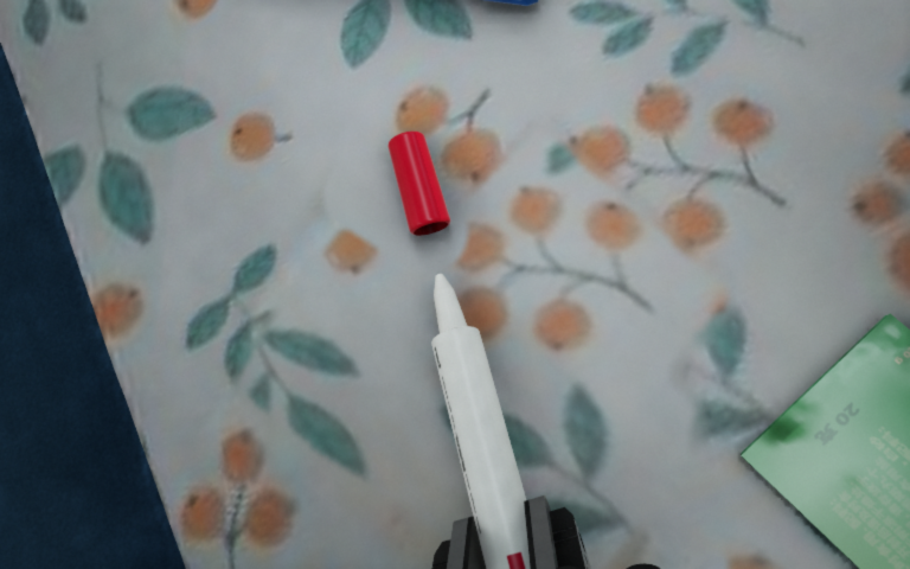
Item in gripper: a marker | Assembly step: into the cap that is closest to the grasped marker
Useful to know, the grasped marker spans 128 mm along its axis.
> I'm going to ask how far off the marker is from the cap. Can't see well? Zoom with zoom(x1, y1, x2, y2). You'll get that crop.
zoom(350, 220, 500, 370)
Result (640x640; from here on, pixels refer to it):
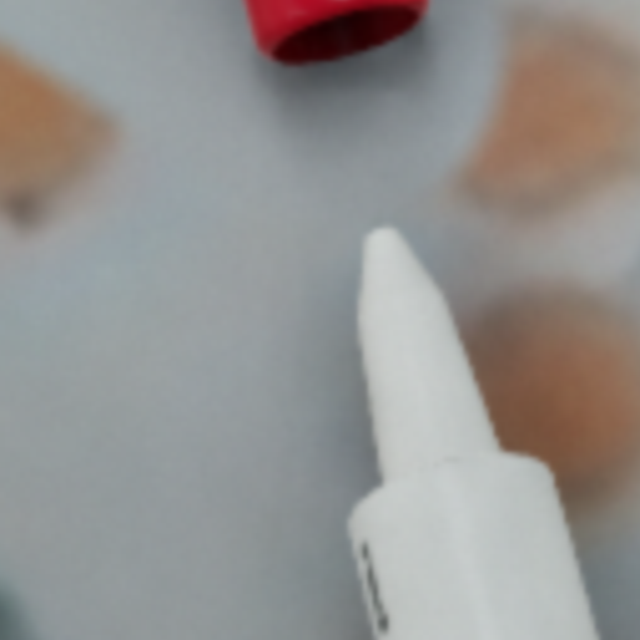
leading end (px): (381, 234)
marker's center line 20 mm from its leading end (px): (433, 435)
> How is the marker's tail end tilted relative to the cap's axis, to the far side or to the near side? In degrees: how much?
15.9° to the near side
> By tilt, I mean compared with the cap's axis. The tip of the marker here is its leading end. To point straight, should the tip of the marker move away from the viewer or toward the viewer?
toward
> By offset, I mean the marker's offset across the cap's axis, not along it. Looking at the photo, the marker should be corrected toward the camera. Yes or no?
Yes
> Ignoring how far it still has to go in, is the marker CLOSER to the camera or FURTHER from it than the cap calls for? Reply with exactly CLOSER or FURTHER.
FURTHER
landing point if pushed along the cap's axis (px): (329, 48)
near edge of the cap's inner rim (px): (340, 14)
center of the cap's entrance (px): (346, 35)
